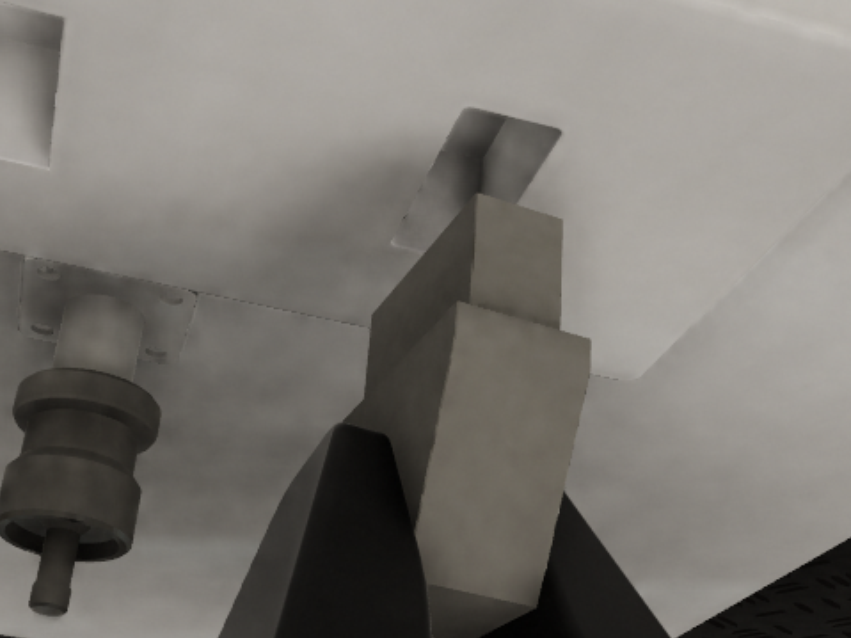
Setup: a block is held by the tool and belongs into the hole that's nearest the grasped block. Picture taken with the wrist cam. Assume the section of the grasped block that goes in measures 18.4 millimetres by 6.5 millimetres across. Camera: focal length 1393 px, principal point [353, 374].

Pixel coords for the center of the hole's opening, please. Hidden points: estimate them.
[470, 193]
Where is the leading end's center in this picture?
[461, 270]
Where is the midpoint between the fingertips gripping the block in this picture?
[435, 477]
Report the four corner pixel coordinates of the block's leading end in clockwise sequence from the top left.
[476, 192], [563, 219], [448, 336], [371, 315]
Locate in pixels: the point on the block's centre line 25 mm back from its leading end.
[440, 602]
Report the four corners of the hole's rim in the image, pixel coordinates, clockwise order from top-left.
[464, 107], [564, 131], [476, 265], [389, 246]
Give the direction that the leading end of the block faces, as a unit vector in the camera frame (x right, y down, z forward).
[0.09, -0.88, 0.46]
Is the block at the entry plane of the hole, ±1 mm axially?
no
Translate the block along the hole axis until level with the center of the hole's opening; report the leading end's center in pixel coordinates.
[468, 166]
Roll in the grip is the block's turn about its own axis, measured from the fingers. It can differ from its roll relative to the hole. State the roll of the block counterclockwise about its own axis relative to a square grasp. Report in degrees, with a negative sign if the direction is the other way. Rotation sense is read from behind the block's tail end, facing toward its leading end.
1
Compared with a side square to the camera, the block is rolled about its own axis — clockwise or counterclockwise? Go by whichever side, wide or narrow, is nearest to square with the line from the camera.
clockwise
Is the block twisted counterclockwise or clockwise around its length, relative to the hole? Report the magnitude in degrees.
clockwise, 7 degrees
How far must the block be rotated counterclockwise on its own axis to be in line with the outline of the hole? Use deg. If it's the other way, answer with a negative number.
7
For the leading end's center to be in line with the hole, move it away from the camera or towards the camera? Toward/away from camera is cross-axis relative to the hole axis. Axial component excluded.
away
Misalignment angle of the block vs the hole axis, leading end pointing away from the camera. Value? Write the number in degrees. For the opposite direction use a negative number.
1
